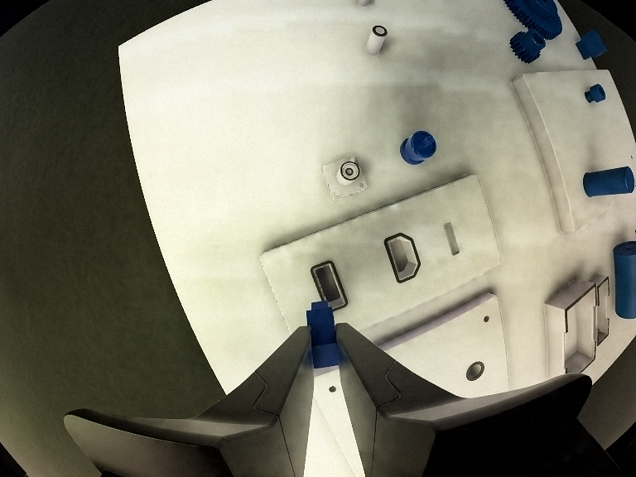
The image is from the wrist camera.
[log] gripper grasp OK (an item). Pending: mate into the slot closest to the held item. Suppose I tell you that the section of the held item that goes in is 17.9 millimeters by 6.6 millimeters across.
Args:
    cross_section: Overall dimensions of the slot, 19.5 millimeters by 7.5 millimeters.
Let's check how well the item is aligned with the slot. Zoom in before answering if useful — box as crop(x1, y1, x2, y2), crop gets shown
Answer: crop(240, 260, 400, 420)
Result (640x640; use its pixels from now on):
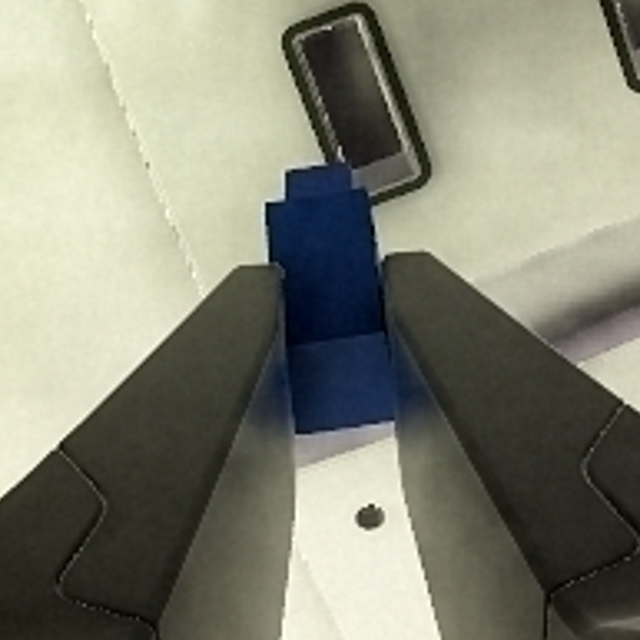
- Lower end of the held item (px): (332, 242)
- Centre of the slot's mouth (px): (357, 108)
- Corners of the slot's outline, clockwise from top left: (295, 40), (359, 16), (418, 173), (356, 197)
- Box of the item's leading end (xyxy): [285, 159, 377, 318]
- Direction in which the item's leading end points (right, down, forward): [-0.01, -0.21, 0.98]

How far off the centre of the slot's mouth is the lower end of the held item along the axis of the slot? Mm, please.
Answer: Can't tell exactly from nearly end-on: about 8 to 22 mm. A side view would settle it.
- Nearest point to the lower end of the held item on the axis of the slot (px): (369, 134)
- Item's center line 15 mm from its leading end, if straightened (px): (343, 293)
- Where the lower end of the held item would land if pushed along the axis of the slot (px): (324, 206)

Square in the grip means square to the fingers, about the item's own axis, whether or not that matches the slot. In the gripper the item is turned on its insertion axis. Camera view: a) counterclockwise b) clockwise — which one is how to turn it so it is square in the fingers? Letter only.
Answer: b

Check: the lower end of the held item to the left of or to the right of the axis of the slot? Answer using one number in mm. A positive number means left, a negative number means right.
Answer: +6.9

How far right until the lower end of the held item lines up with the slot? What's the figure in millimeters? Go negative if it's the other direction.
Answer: +6.9

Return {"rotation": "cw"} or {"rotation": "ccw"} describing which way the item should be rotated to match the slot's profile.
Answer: {"rotation": "ccw"}

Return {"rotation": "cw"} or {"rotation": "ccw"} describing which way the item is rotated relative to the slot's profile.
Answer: {"rotation": "cw"}

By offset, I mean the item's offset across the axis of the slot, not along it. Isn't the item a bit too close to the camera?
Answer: No

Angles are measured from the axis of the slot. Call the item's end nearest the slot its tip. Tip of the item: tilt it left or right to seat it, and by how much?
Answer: Left by 5°

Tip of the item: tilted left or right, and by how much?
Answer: Right by 5°

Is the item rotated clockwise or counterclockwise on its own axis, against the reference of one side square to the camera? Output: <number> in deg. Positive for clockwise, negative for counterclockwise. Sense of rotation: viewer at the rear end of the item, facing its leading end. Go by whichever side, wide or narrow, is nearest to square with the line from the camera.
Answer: -7

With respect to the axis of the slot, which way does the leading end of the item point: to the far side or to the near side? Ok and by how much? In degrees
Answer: 9° to the near side

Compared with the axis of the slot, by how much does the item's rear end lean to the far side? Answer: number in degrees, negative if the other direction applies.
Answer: +9
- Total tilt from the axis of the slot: 10°
